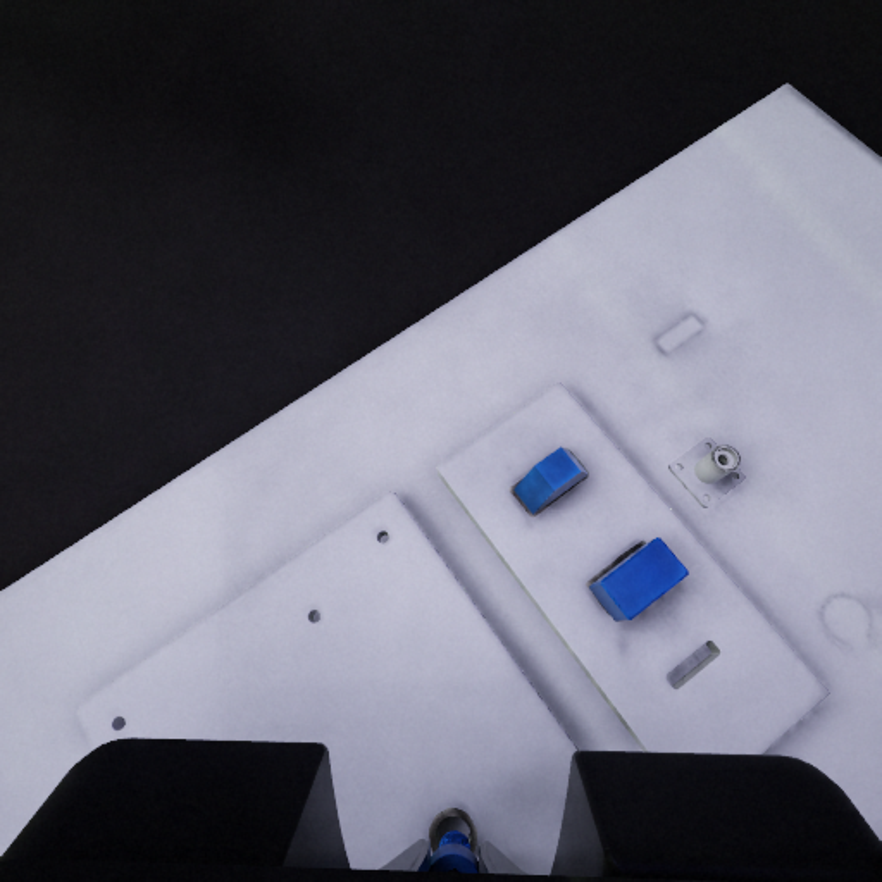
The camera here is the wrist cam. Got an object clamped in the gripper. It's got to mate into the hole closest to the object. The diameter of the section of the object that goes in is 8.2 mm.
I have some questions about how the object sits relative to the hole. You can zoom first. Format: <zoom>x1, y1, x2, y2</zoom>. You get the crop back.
<zoom>360, 702, 540, 882</zoom>
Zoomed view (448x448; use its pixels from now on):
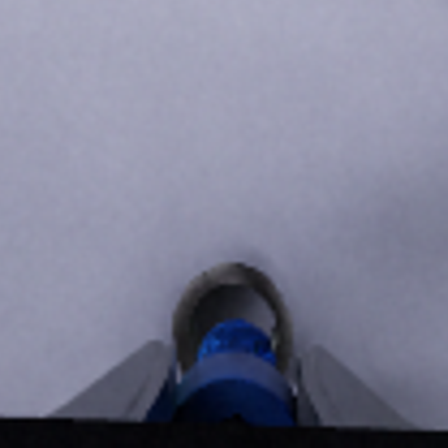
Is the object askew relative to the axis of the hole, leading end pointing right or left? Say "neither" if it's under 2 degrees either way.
neither
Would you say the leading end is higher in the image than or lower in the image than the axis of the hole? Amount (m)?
lower, 0.0017 m
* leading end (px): (236, 364)
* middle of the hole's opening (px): (232, 334)
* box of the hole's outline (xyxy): [188, 283, 276, 386]
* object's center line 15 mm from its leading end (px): (233, 412)
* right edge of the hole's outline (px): (277, 334)
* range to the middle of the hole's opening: 18.9 cm
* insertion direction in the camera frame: [0.05, 0.32, 0.95]
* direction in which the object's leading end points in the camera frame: [0.04, 0.33, 0.94]
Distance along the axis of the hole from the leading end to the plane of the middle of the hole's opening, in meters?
Hard to tell from nearly end-on: probably 0.0000 to 0.0080 m. A side view would settle it.
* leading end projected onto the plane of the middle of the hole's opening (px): (237, 353)
